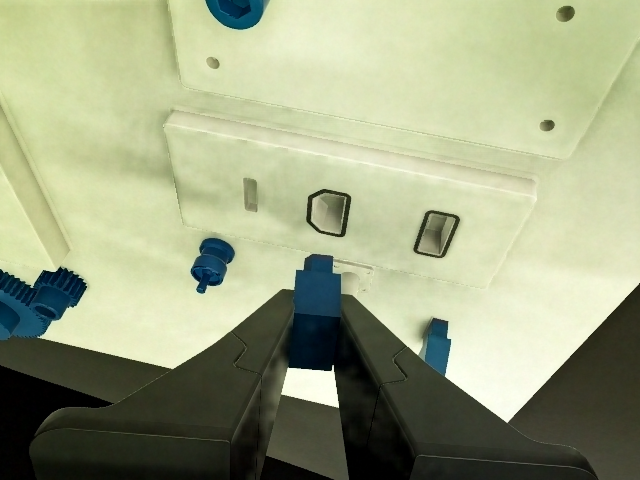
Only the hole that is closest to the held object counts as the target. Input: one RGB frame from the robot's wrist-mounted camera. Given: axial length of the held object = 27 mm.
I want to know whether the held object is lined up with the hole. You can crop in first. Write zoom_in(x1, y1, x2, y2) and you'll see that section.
zoom_in(230, 140, 490, 400)
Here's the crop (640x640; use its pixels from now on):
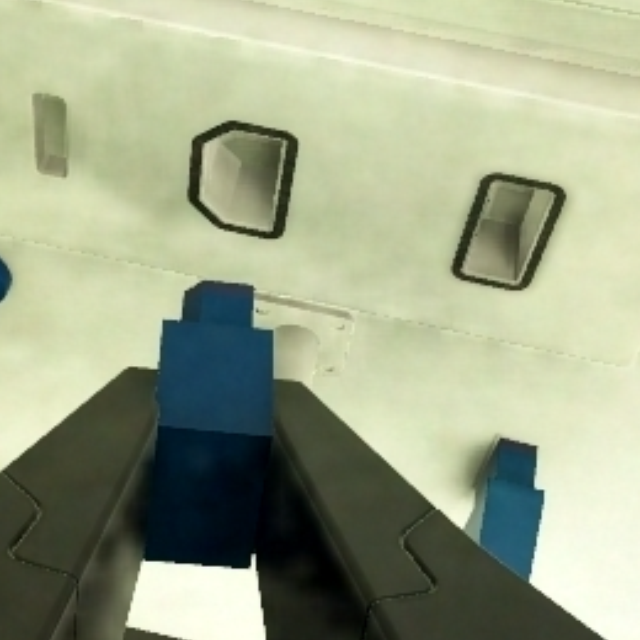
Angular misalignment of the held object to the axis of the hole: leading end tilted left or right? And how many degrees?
Left, 8°
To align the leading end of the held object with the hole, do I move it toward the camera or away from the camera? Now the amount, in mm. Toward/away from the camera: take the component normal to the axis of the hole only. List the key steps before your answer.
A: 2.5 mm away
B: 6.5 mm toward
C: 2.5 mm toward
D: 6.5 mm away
Leading end at (212, 334), hole at (241, 180)
Gap along the axis ≈ 30.6 mm
Pushed straight in, it lands at (260, 152)
Its miss has a component of 31.8 px toward the camera
Scale that way ≈ 4.89 px/mm
Offset = 31.8 / 4.89 = 6.5 mm
Final answer: D
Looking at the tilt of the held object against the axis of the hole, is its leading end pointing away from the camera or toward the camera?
Away
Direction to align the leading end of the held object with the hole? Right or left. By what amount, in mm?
Left, 1.6 mm
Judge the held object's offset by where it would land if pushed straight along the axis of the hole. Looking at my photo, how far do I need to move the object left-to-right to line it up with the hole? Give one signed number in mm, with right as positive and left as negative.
-1.6 mm
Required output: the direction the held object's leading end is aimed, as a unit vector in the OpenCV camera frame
[0.03, -0.61, 0.79]
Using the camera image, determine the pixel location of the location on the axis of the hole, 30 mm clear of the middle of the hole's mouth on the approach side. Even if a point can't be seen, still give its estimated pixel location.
(193, 356)
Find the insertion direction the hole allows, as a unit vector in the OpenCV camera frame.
[0.21, -0.76, 0.62]
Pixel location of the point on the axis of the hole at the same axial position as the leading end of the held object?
(192, 359)
